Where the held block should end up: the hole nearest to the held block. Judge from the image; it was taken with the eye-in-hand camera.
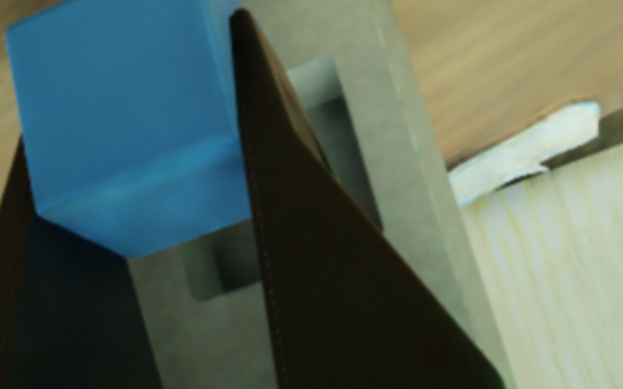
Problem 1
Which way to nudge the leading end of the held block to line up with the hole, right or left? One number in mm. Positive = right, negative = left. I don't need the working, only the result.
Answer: -0.5

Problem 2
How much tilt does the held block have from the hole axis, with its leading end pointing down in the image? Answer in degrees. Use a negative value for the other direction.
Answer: -1.2

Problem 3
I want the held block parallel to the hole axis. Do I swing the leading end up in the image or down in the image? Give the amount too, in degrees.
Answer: 1.2° down

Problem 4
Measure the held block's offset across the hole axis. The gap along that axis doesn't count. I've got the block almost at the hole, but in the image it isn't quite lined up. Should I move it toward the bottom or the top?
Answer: top
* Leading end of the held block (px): (196, 141)
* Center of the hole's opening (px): (262, 178)
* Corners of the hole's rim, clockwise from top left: (153, 125), (331, 52), (386, 237), (192, 305)
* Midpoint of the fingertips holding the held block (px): (159, 76)
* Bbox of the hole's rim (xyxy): [153, 52, 386, 305]
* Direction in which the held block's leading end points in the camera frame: [0.44, 0.28, 0.85]
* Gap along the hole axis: 29.2 mm
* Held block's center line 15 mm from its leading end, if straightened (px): (154, 107)
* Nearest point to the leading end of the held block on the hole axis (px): (194, 121)
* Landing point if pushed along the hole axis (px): (265, 196)
